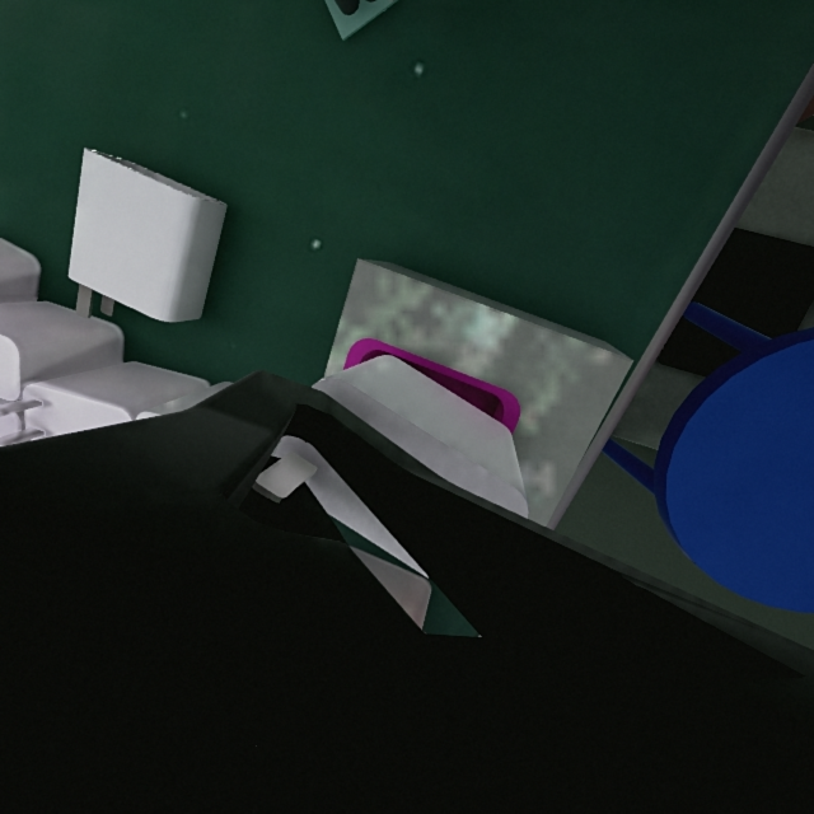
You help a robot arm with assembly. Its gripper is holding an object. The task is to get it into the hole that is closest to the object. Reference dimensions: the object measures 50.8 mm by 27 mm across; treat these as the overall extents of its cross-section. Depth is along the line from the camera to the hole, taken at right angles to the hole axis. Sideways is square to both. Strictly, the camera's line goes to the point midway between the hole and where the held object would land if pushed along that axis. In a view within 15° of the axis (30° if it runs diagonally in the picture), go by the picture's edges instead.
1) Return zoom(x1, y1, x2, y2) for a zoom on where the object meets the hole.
zoom(210, 270, 560, 620)
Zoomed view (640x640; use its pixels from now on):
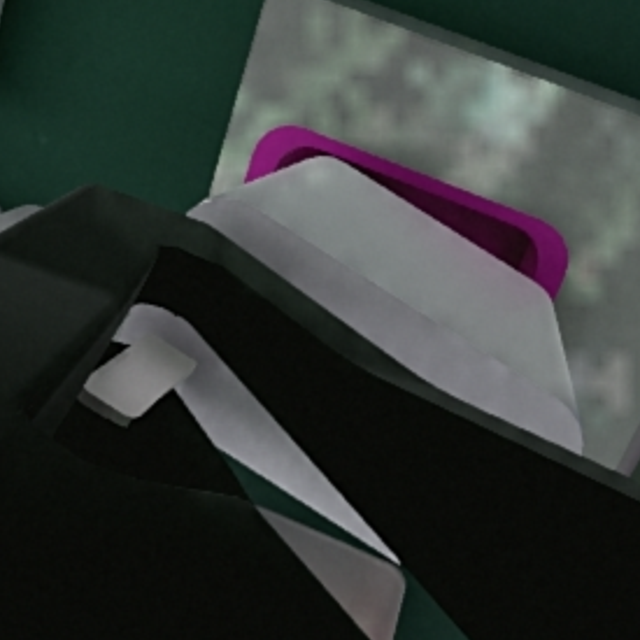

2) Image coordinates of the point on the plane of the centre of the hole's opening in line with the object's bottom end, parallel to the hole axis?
[409, 264]

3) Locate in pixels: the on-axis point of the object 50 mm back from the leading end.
[342, 396]

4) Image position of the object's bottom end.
[397, 287]

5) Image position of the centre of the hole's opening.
[390, 254]

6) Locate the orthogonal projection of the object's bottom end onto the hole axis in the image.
[375, 276]

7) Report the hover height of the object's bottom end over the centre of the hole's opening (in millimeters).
13.6 mm

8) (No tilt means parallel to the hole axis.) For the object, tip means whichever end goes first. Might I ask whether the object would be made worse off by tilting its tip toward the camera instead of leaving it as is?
No

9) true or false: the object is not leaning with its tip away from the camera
false

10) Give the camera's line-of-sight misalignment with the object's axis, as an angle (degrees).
16°

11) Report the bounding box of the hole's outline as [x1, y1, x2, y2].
[243, 135, 550, 370]

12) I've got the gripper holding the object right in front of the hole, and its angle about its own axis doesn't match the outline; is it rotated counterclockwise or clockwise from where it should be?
It's rotated 11° clockwise from where it should be.

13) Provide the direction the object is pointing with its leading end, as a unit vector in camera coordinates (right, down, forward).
[0.16, -0.20, 0.97]
